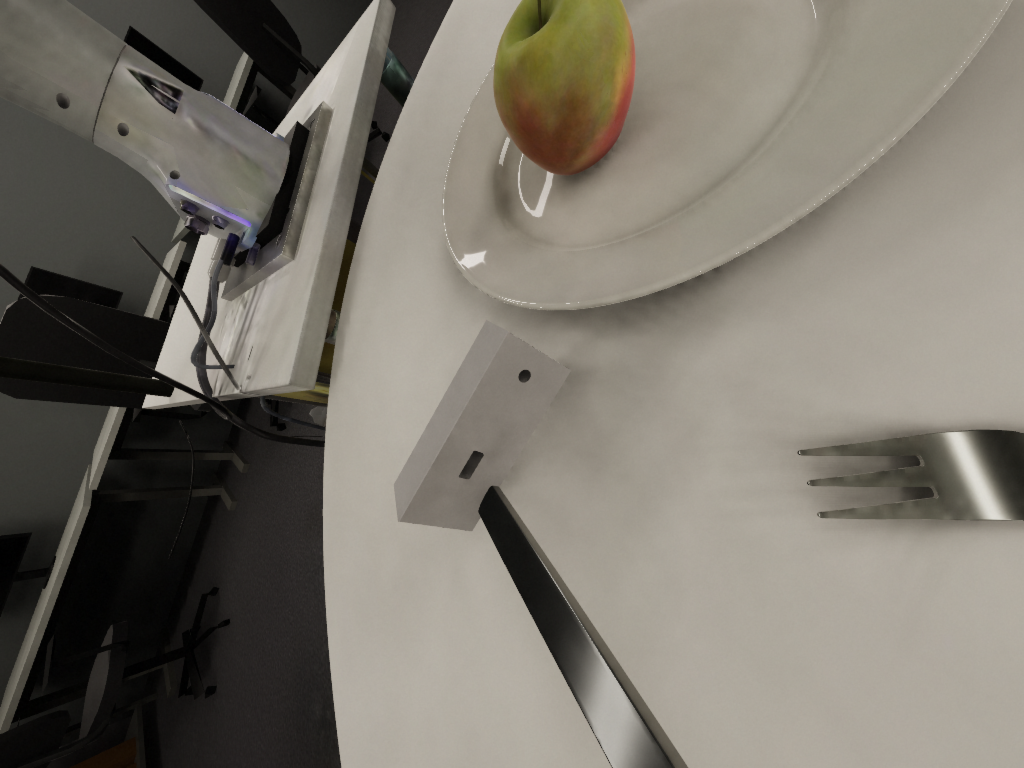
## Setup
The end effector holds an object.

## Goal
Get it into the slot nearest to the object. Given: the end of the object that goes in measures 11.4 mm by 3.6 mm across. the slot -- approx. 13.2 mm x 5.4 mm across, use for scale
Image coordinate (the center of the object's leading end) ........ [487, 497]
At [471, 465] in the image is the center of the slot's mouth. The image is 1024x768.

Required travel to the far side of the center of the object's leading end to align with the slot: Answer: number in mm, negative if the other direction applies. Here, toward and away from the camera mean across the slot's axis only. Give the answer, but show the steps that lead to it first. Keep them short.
Leading end at [487, 497], slot at [471, 465]
Gap along the axis ≈ 21.9 mm
Pushed straight in, it lands at [469, 461]
Its miss has a component of 4.9 px to the near side
Scale that way ≈ 1.91 px/mm
Offset = 4.9 / 1.91 = 2.6 mm
=> 2.6
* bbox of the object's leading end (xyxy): [476, 483, 498, 511]
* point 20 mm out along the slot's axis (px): [488, 498]
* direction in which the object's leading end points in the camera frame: [-0.47, -0.34, 0.82]
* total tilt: 4°
